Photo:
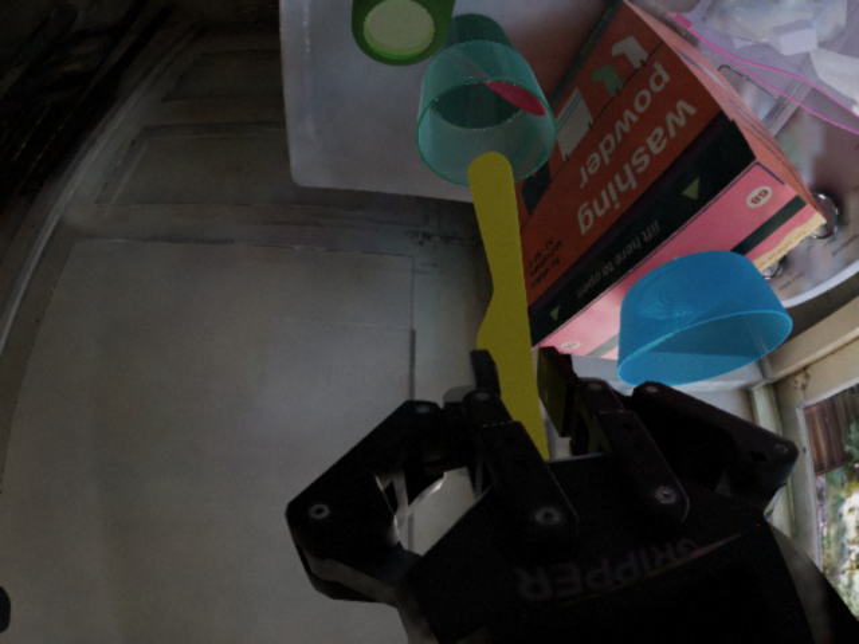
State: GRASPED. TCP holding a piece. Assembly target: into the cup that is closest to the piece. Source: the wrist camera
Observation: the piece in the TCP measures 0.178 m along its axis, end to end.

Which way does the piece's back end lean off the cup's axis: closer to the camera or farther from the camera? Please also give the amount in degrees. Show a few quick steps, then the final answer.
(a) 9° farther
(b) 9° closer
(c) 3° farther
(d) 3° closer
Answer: If it were straight, the piece would be seen about 40° from end-on
It's seen about 43° from end-on
Its back end leans 43 - 40 = 3° farther from the camera, so its leading end points closer to the camera
Final answer: c
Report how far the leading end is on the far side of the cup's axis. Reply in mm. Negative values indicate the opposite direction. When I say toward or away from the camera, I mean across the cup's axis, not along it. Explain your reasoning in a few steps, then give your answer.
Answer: Leading end at (489, 152), cup at (486, 138)
Gap along the axis ≈ 14.3 mm
Pushed straight in, it lands at (487, 138)
Its miss has a component of 0.1 px closer to the camera
Scale that way ≈ 1.26 px/mm
Offset = 0.1 / 1.26 = 0.1 mm
Final answer: -0.1
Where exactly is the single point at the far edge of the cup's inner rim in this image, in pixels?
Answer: (494, 185)
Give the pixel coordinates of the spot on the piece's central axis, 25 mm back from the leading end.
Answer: (494, 183)
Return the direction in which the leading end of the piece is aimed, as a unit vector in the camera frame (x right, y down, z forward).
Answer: [-0.02, -0.91, 0.41]
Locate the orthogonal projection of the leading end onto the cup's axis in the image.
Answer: (489, 152)
